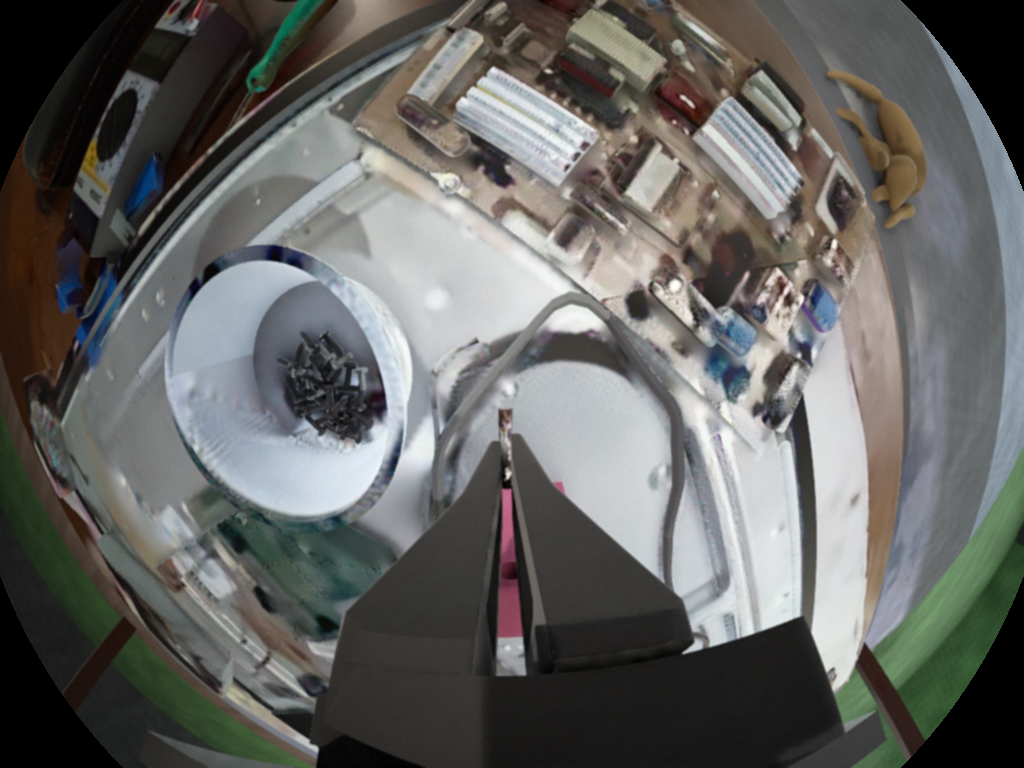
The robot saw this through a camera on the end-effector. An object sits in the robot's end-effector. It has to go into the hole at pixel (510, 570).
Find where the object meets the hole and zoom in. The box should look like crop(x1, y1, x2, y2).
crop(310, 380, 610, 680)
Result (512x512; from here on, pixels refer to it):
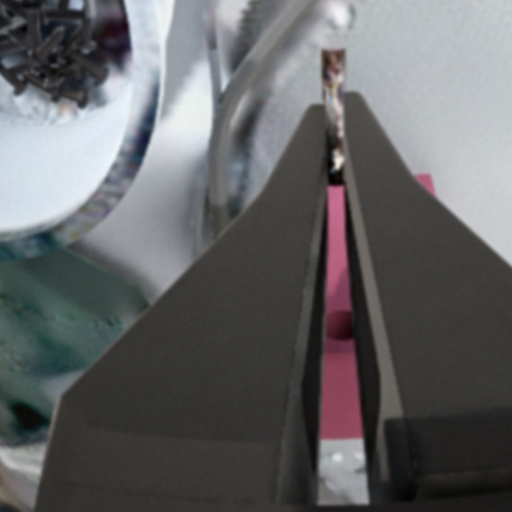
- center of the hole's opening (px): (342, 325)
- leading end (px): (335, 181)
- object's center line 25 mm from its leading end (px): (330, 48)
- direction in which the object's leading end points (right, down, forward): [0.03, 0.99, 0.16]
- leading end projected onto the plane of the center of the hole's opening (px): (341, 299)
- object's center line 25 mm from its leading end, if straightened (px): (330, 53)
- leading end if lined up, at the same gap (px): (337, 205)
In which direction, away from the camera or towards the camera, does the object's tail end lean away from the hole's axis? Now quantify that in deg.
away, 6°
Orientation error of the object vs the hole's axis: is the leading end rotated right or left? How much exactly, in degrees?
0°
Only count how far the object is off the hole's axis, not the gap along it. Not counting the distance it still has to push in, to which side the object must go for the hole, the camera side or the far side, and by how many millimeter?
To the camera side, 8.0 mm.
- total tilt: 6°
